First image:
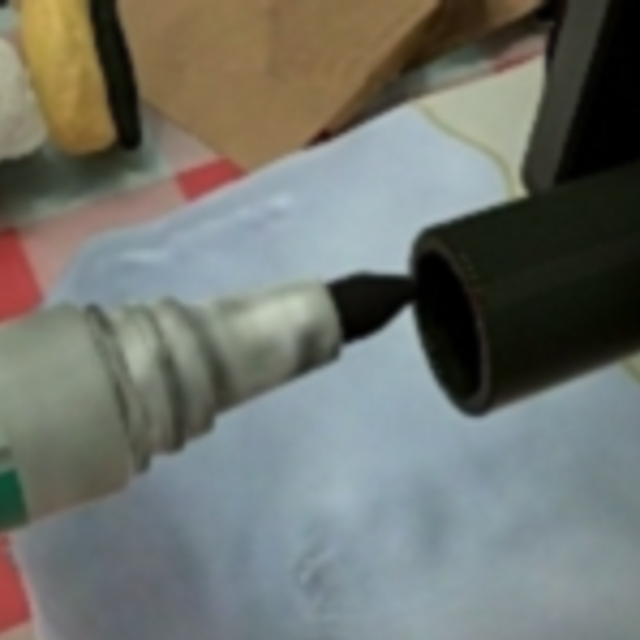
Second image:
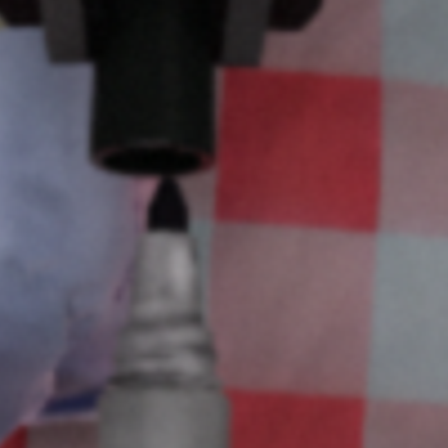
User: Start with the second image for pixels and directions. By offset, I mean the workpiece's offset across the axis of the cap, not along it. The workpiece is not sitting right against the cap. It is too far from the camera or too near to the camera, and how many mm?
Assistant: Too near to the camera, by 7 mm.
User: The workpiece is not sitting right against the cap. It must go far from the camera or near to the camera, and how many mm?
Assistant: Far from the camera, by 7 mm.
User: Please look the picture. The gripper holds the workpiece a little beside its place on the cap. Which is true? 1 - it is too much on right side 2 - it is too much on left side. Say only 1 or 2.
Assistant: 1
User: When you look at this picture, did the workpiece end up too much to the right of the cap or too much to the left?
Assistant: right
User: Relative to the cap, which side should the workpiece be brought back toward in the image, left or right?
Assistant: Left
